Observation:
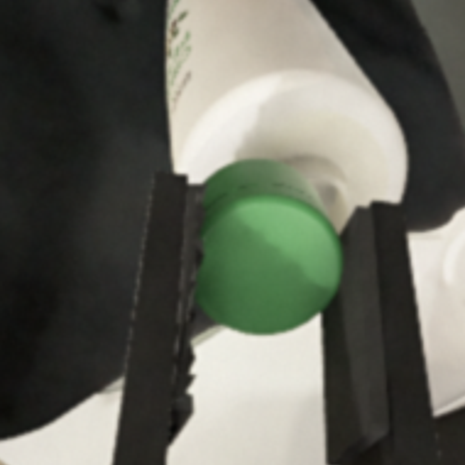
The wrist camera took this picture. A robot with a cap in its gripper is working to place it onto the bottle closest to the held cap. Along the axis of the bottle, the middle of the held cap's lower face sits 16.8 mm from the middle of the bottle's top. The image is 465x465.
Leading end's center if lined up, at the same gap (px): (320,251)
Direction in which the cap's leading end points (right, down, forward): [-0.07, -0.42, 0.90]
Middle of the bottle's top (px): (306,216)
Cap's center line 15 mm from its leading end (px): (261,249)
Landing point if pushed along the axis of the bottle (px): (246,189)

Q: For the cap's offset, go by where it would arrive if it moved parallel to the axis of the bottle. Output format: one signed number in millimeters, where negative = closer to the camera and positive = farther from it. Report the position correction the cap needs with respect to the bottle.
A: 13

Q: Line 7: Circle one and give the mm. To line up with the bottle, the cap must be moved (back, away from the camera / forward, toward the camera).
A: Back, away from the camera, 13 mm
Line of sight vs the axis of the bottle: 32°
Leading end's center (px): (255,223)

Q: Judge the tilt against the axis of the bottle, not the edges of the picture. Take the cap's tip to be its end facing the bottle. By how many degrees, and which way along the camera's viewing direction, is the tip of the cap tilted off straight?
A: 9° away from the camera

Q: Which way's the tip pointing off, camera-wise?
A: Away from the camera.
